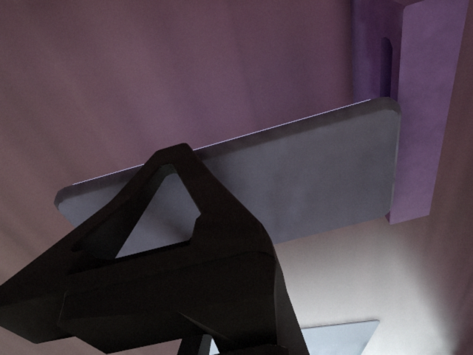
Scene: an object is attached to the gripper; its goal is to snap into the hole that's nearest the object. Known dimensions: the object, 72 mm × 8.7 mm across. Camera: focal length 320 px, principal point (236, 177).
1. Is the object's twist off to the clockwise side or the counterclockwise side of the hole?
clockwise
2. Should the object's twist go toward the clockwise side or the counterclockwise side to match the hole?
counterclockwise
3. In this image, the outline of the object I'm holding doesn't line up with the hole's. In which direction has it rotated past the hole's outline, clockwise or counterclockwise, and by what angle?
Clockwise, 1.8°.
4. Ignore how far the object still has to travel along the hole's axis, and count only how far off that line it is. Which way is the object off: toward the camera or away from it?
Toward the camera, 3.3 mm.
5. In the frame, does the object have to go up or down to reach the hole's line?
It has to go up in the frame.
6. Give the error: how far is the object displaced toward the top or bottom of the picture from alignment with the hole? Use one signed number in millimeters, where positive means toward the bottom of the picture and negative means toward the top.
+22.3 mm
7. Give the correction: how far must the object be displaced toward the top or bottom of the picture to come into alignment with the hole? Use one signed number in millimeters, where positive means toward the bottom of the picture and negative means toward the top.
-22.3 mm
